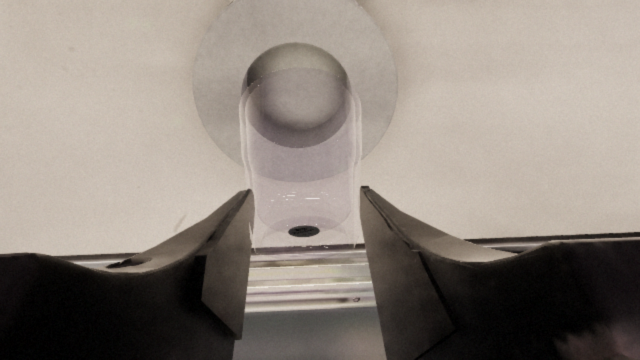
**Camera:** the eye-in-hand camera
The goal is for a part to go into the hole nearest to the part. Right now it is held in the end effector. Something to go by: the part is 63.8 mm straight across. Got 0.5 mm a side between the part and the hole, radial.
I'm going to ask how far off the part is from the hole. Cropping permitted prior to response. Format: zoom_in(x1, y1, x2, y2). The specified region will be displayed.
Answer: zoom_in(180, 0, 500, 320)
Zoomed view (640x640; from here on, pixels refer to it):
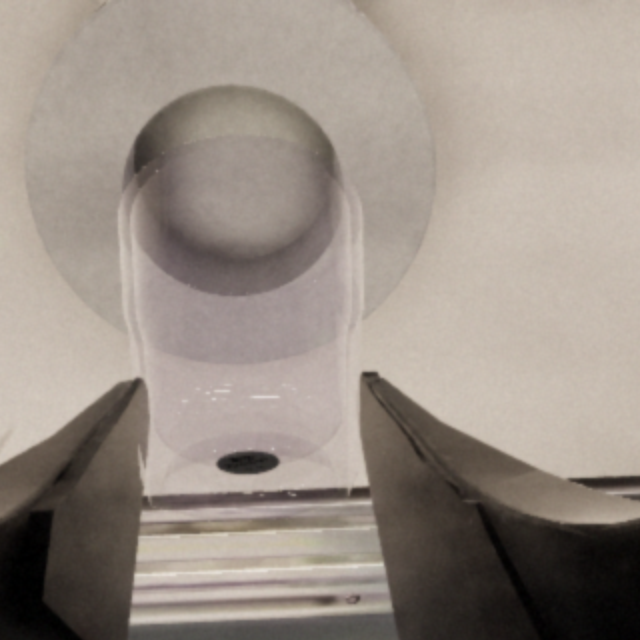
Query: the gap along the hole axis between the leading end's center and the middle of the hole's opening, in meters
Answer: 0.0237 m
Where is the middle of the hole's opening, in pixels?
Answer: [234, 200]
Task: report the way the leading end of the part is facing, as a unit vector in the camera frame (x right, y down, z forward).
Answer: [-0.06, -0.86, 0.50]
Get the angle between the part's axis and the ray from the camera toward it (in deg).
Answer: 49 deg
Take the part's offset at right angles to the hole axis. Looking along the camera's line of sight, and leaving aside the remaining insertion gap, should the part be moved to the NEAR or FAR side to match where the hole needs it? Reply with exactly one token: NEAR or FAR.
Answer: FAR
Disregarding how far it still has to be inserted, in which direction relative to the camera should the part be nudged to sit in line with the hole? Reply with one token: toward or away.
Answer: away
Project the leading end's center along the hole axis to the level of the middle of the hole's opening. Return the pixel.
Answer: [241, 195]
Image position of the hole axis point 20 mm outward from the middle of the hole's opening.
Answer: [234, 228]
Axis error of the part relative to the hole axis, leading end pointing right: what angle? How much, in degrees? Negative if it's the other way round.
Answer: -1
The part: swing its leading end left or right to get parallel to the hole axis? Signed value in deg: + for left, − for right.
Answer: -1
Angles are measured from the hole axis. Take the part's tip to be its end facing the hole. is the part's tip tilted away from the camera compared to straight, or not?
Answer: no
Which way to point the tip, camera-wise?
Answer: Away from the camera.
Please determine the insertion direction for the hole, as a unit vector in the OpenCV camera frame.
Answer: [-0.05, -0.58, 0.82]
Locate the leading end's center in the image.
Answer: [241, 229]
